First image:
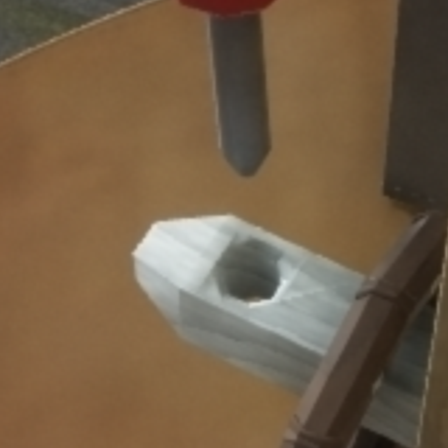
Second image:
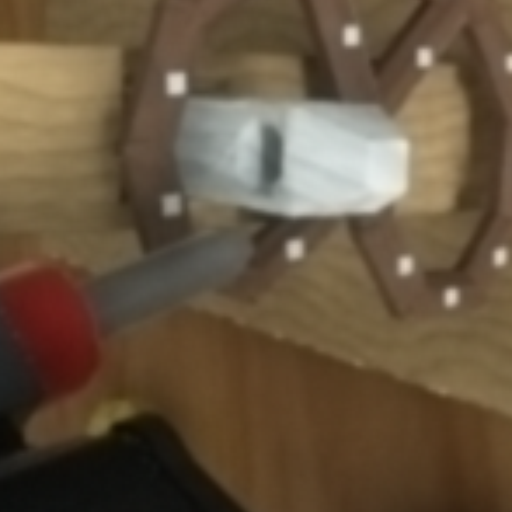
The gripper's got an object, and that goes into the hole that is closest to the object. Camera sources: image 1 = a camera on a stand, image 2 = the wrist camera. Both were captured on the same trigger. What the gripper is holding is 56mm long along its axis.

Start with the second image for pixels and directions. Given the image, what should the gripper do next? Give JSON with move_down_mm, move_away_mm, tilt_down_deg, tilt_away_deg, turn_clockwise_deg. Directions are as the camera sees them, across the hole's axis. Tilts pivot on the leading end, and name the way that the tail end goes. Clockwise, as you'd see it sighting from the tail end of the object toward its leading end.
{"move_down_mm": -10.4, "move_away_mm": 4.7, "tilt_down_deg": -14, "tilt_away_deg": 9, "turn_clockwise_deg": 0}
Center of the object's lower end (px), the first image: (247, 172)
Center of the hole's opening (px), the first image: (253, 273)
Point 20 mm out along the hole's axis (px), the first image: (250, 180)
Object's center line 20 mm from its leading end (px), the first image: (235, 38)
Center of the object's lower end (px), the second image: (246, 245)
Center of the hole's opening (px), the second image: (259, 155)
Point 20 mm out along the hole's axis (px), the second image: (113, 157)
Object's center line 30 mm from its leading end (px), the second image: (35, 335)
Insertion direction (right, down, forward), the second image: [0.86, -0.01, 0.51]
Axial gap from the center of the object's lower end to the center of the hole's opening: 5.7 mm
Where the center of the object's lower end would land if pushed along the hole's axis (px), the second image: (286, 242)
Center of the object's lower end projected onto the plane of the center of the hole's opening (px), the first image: (248, 198)
